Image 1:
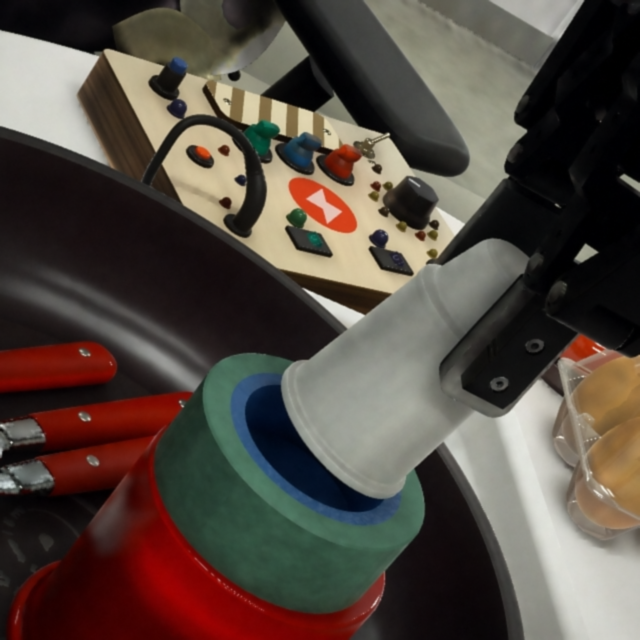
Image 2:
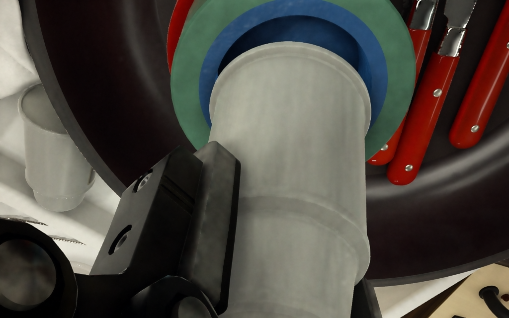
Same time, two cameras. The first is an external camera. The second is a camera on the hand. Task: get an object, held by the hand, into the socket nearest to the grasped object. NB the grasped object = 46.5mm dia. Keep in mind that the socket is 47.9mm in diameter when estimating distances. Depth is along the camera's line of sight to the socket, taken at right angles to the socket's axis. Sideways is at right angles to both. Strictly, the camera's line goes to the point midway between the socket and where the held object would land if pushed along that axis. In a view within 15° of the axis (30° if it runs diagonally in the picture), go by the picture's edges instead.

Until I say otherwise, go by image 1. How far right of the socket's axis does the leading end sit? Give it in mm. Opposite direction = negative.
2
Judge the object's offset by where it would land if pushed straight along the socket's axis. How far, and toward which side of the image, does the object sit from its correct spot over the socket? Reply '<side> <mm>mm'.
right 2mm
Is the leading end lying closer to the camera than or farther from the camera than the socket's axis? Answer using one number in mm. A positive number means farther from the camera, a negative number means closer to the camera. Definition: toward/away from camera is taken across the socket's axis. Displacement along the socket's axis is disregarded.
2
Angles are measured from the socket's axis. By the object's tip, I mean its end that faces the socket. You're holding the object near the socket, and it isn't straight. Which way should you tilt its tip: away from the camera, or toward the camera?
away
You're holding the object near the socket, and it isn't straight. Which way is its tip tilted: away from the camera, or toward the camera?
toward
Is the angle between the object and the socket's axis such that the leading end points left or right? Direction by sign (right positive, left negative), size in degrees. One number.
-9
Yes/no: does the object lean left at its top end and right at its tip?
no
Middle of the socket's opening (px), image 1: [317, 446]
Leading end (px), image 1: [341, 431]
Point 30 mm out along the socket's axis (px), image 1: [377, 373]
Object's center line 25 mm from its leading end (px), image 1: [404, 377]
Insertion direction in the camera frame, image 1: [-0.54, 0.70, 0.46]
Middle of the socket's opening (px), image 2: [292, 93]
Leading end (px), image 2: [289, 113]
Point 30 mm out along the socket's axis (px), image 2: [303, 148]
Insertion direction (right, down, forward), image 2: [-0.02, -0.58, 0.82]
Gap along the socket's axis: 8 mm
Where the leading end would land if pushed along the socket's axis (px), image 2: [286, 100]
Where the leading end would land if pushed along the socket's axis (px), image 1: [325, 449]
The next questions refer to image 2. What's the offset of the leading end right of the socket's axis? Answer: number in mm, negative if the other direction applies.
-2
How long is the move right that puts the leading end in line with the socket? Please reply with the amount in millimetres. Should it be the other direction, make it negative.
2
